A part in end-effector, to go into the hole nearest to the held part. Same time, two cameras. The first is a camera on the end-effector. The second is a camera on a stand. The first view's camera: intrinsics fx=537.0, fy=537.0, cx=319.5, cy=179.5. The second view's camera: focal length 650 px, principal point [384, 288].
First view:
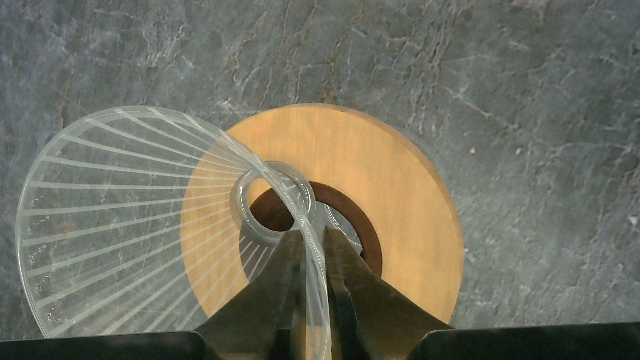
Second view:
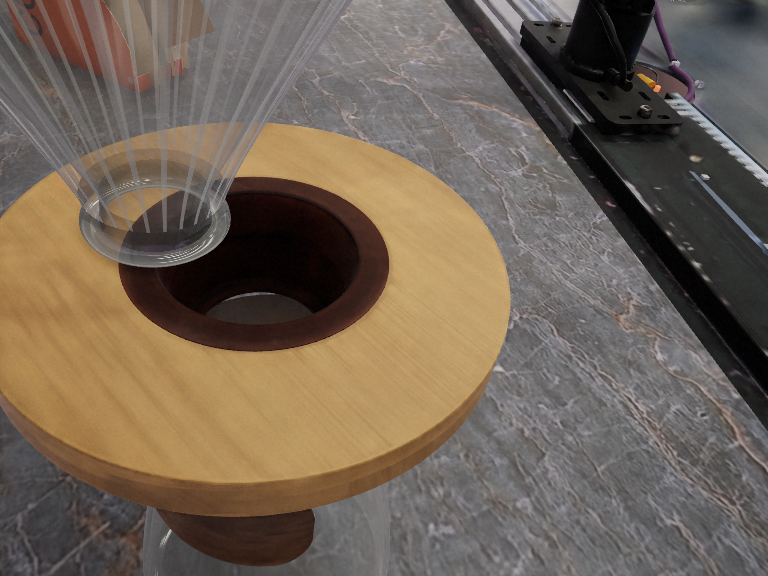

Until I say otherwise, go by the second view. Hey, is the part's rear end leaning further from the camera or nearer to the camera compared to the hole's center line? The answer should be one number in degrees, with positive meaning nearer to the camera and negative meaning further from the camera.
1
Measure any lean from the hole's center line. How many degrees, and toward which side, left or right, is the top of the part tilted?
2 degrees, right
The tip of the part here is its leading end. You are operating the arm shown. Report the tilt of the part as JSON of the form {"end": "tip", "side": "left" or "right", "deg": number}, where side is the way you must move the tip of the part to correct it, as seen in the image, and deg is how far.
{"end": "tip", "side": "right", "deg": 2}
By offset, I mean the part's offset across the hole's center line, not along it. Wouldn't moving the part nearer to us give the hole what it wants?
Yes
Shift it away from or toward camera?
Toward
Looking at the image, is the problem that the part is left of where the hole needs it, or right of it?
It's left of it.
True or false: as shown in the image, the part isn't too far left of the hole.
False
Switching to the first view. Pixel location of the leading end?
[276, 200]
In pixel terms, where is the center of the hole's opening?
[307, 255]
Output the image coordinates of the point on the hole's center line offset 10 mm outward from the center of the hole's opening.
[297, 264]
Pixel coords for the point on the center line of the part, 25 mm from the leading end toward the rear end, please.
[248, 221]
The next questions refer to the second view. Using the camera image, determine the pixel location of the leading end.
[157, 221]
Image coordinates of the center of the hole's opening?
[258, 250]
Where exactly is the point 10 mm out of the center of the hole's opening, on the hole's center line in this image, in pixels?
[258, 216]
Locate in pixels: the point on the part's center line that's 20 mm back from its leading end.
[150, 149]
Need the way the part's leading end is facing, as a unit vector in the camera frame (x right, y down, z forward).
[-0.16, 0.71, 0.68]
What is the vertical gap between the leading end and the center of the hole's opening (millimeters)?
1 mm
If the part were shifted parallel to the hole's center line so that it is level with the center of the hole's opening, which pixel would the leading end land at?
[158, 225]
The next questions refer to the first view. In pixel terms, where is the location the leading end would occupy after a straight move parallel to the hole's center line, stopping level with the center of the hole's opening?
[278, 200]
